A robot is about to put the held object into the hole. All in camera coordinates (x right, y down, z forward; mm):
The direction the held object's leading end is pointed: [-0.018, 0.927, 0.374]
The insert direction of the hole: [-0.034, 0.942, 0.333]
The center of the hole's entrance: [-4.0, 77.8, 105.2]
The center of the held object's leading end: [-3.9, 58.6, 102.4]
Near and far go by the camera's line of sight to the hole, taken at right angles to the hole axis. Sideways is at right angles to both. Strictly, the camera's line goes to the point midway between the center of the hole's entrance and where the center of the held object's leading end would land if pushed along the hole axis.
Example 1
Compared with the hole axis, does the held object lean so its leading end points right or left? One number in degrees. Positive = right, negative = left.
+1
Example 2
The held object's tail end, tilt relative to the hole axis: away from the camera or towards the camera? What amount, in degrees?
2 degrees towards
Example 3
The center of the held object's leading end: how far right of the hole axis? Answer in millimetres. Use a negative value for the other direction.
-0.5
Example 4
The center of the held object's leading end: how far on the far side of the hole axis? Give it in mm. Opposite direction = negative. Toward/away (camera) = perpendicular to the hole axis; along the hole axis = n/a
+3.7
